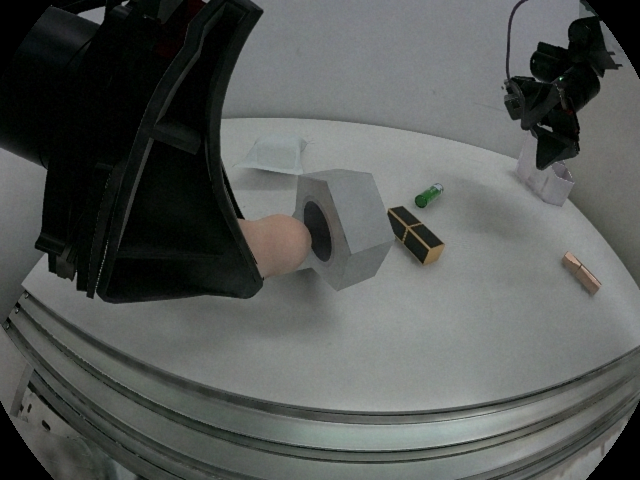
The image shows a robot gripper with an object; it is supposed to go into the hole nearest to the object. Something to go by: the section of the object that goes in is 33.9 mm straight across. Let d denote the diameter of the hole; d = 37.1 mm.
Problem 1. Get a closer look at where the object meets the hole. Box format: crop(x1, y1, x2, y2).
crop(230, 180, 360, 310)
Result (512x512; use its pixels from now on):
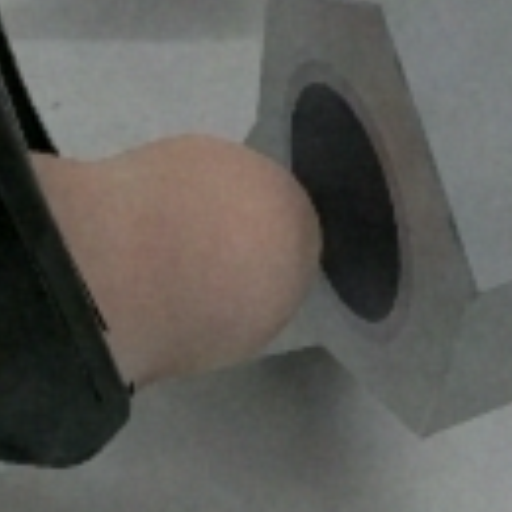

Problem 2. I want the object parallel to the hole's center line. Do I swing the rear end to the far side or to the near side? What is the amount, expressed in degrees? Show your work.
If it were straight, the object would be seen about 70° from end-on
It's seen about 70° from end-on
Its rear end leans 70 - 70 = 0°
=> 0°

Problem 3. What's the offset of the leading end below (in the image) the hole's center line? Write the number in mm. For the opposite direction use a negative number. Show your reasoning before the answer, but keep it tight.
Leading end at [316, 219], hole at [339, 204]
Gap along the axis ≈ 3.8 mm
Pushed straight in, it lands at [339, 213]
Its miss has a component of 8.6 px toward the bottom of the picture
Scale that way ≈ 6.64 px/mm
Offset = 8.6 / 6.64 = 1.3 mm
=> +1.3

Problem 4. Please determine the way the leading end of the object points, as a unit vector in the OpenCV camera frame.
[0.90, -0.25, 0.37]

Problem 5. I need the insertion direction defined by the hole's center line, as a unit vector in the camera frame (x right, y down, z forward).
[0.89, -0.26, 0.37]

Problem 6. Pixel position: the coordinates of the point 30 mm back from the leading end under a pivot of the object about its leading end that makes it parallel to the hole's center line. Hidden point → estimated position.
[124, 274]
